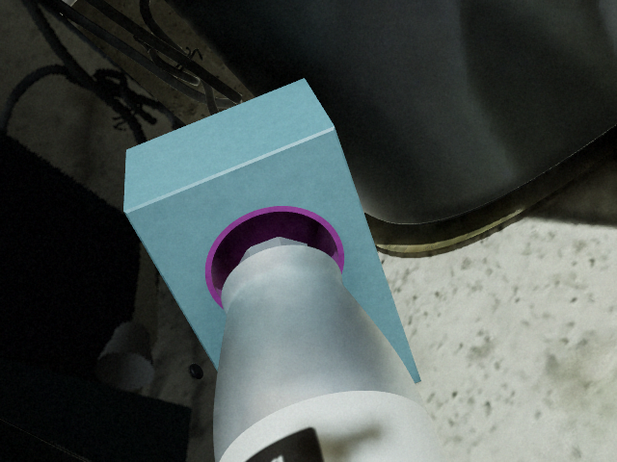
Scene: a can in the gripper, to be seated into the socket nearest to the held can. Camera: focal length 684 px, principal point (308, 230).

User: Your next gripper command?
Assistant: Swing the can's back end 9° to the near side, pivoting on its leading end. Move the can 4 mm to the far side. Then guide it straight in.

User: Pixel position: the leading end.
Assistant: (275, 267)

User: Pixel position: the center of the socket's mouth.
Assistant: (275, 267)

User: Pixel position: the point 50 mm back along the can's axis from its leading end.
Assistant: (311, 401)

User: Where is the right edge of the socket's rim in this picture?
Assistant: (337, 249)

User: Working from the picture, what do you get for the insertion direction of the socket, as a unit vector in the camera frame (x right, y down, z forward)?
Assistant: [-0.20, -0.51, 0.84]

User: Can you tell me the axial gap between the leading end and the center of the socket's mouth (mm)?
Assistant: 6 mm

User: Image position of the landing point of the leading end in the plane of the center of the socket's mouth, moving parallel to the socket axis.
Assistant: (272, 257)

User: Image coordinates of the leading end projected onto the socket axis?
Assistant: (279, 278)
